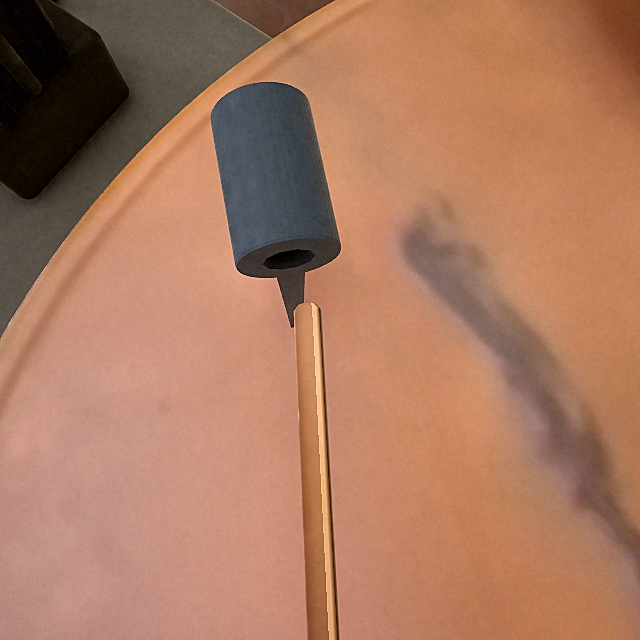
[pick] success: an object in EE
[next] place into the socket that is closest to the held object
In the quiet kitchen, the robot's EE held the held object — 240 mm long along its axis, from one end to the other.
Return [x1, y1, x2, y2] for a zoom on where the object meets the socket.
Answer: [190, 220, 450, 480]
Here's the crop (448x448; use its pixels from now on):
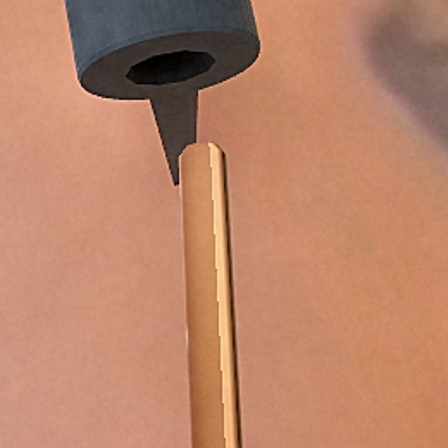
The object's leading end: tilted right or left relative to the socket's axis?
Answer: right
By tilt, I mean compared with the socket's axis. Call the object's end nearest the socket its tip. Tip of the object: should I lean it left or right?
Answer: Left.
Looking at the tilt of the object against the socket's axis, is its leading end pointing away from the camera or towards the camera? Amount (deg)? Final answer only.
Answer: 6.8° away
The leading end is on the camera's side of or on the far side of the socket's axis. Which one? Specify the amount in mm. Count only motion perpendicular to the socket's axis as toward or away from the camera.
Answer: 6.9 mm to the far side
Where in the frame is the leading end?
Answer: (202, 148)
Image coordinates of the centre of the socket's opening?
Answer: (170, 68)
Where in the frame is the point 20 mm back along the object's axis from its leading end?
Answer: (210, 314)
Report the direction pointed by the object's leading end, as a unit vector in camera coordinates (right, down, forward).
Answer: [-0.05, -0.95, 0.32]
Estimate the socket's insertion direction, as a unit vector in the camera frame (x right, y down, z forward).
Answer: [-0.19, -0.96, 0.20]
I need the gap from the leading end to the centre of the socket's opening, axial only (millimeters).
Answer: 8.3
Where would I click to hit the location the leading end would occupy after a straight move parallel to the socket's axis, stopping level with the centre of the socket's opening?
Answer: (189, 84)
